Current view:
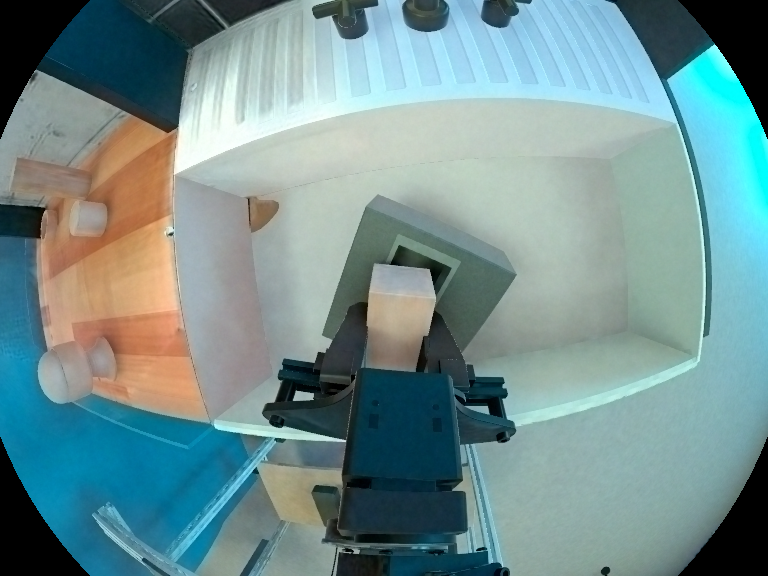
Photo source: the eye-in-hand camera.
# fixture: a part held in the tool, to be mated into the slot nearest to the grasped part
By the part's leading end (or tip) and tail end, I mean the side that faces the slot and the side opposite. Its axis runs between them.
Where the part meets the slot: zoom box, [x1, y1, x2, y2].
[280, 190, 510, 420]
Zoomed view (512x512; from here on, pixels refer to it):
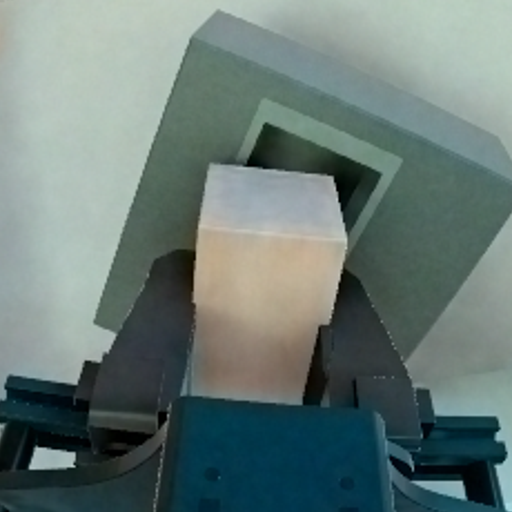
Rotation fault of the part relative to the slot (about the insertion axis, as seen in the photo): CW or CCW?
CCW
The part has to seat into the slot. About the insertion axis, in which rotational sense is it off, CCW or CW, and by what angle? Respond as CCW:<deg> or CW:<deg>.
CCW:16
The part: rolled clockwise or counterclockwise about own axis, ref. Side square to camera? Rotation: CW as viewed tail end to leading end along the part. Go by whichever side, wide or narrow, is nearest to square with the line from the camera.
Clockwise
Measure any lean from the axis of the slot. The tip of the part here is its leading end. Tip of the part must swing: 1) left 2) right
2
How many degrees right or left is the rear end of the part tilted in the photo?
7° right.
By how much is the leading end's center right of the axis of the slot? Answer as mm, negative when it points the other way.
-2.7
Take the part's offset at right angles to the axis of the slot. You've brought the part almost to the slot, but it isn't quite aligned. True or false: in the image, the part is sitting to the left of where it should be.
True
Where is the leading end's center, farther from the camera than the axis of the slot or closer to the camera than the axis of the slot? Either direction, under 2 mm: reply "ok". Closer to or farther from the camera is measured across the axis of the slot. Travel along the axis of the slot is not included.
Farther
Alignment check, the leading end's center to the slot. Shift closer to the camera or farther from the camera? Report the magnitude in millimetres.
6.6 mm closer
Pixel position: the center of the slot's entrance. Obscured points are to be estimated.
[273, 249]
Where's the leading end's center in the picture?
[257, 275]
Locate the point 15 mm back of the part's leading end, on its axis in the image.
[256, 311]
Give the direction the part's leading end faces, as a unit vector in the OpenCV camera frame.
[0.04, -0.49, 0.87]
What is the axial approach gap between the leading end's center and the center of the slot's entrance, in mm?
3.4
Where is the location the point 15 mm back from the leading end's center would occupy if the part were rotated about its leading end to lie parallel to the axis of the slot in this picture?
[249, 311]
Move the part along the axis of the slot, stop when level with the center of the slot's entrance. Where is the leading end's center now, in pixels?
[259, 268]
